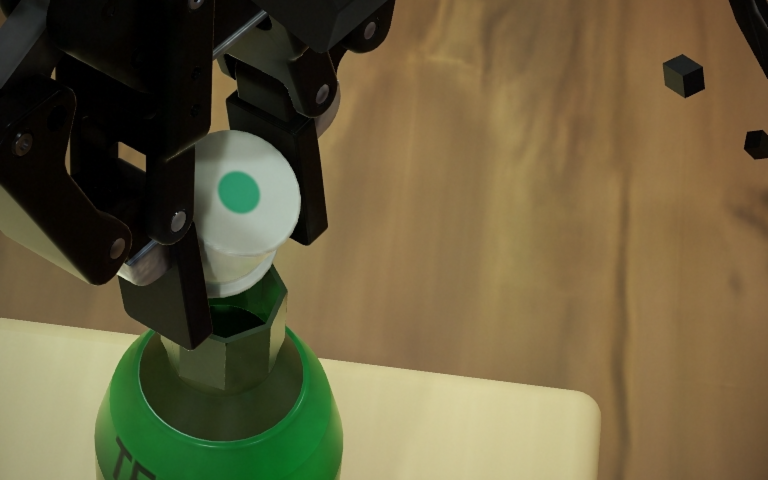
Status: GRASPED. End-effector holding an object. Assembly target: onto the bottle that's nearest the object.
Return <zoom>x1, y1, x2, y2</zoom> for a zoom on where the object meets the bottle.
<zoom>60, 150, 380, 470</zoom>
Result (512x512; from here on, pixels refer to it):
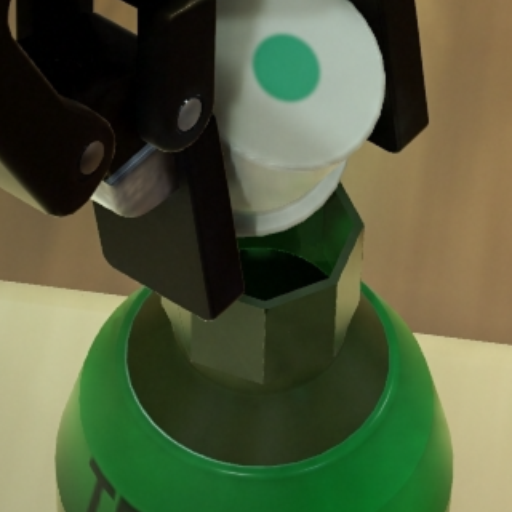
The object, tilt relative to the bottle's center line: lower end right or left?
left
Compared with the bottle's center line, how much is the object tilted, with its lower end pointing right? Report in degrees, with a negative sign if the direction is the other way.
-19
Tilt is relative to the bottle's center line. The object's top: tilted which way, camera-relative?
Toward the camera.
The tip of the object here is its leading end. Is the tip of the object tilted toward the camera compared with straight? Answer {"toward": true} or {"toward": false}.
{"toward": false}
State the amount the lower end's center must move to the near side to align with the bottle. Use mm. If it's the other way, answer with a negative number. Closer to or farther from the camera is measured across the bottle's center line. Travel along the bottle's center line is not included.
10.1
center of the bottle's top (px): (262, 225)
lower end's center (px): (230, 118)
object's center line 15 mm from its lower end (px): (265, 86)
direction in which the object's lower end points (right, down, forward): [-0.39, 0.29, 0.87]
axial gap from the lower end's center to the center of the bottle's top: 12.2 mm
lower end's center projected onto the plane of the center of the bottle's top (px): (229, 168)
